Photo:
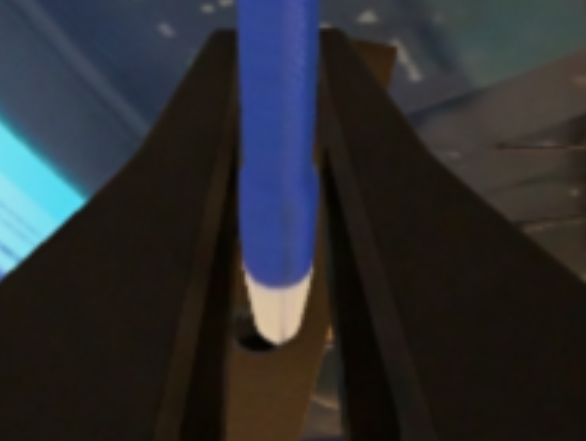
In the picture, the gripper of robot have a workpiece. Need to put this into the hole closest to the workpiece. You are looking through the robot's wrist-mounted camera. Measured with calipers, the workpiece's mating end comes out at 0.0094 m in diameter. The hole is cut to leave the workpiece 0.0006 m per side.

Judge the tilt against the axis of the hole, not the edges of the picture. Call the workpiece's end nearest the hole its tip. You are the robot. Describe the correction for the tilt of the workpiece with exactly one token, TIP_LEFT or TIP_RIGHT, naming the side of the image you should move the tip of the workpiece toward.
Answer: TIP_LEFT
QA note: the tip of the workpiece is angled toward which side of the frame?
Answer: Right
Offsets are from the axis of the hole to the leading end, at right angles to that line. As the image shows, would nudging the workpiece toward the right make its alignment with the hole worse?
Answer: Yes
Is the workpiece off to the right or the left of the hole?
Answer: It's off to the right.
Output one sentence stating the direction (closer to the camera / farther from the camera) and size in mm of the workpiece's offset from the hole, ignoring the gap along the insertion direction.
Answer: The workpiece is 1 mm closer to the camera.
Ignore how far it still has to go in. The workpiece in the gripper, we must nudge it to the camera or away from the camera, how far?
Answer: Away from the camera, 1 mm.
